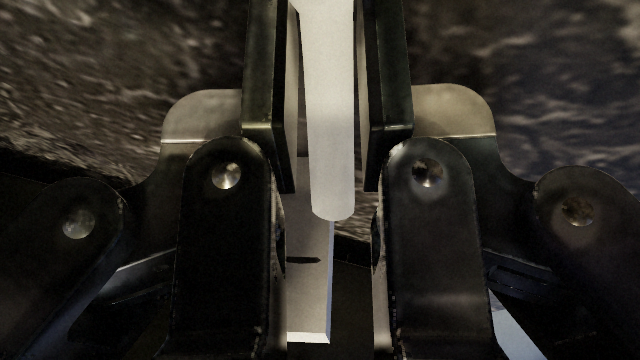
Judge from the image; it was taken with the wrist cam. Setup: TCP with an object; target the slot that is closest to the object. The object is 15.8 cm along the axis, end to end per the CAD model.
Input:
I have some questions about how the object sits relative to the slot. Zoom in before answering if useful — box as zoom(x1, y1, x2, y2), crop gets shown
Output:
zoom(240, 90, 440, 290)
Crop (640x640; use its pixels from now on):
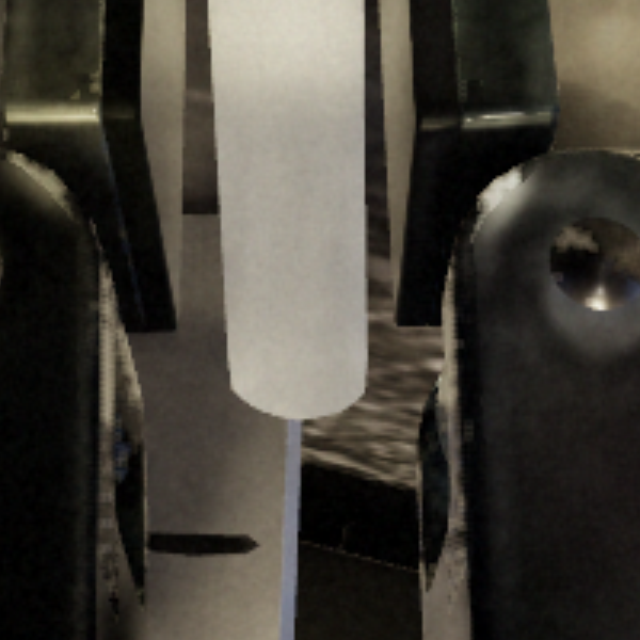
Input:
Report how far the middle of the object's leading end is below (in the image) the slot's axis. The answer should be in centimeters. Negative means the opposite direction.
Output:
-0.2
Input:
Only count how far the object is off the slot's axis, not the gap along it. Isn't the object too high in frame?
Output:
Yes
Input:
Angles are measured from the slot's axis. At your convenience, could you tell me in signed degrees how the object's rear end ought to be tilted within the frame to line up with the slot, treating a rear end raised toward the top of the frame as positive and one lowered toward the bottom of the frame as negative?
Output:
-8°
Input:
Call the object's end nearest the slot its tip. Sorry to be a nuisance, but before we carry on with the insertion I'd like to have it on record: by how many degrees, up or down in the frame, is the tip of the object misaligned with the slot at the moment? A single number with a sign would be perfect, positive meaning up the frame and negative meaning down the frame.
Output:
-8°
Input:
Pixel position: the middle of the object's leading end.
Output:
(300, 413)
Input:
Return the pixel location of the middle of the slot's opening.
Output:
(194, 544)
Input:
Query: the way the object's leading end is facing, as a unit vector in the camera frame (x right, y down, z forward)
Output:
[0.06, 0.52, 0.85]
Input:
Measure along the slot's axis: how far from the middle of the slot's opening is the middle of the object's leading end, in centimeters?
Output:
4.3 cm
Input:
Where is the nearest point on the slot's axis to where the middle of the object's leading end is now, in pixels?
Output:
(151, 437)
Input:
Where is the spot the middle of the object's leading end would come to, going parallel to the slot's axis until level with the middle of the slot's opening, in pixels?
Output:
(312, 525)
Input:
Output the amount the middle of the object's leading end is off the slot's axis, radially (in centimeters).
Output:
1.5 cm
